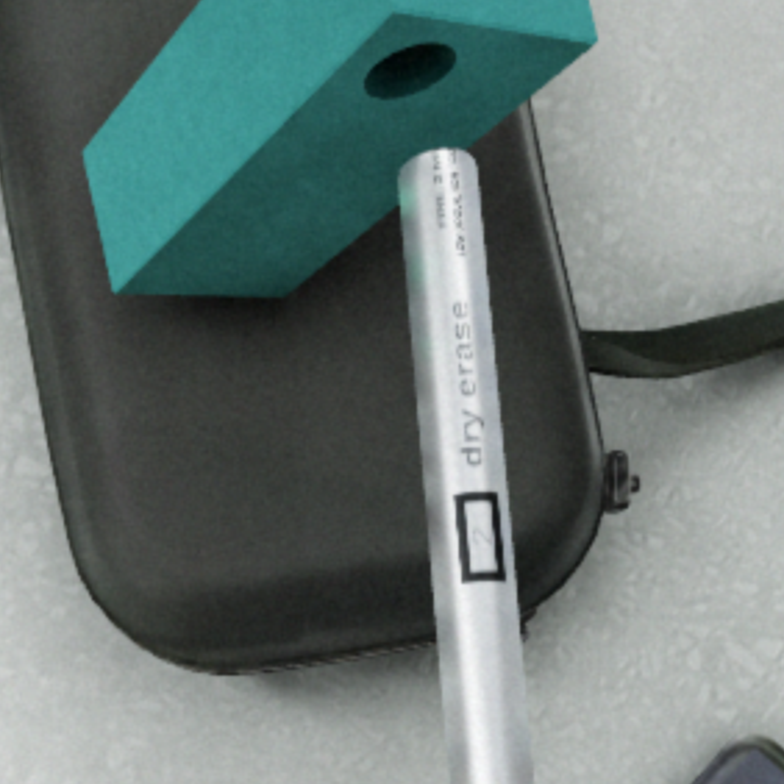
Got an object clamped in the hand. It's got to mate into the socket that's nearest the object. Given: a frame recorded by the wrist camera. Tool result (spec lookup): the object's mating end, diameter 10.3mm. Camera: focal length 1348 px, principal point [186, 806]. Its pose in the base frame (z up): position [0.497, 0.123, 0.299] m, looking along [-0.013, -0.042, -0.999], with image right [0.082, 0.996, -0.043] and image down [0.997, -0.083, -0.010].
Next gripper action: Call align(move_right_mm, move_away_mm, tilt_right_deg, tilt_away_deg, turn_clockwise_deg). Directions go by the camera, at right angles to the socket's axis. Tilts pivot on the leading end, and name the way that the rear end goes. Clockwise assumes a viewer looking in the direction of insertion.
align(-0.7, -2.7, 7, 8, 0)
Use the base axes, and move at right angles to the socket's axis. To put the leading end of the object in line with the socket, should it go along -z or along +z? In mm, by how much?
+z, 2.5 mm
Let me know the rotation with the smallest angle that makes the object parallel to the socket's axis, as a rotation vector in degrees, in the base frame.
[-1, 6, 8]
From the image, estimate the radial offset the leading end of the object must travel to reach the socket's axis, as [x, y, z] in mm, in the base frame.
[0.2, -1.3, 2.5]
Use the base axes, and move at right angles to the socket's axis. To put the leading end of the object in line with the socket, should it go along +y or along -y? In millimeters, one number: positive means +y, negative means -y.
-1.3
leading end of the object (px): [436, 167]
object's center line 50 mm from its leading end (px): [469, 531]
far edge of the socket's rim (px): [414, 93]
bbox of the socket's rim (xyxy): [363, 42, 456, 99]
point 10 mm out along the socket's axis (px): [426, 145]
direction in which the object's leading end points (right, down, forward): [-0.06, -0.99, 0.12]
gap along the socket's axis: 12.1 mm
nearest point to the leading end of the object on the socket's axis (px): [429, 160]
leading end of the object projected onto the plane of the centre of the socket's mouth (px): [416, 79]
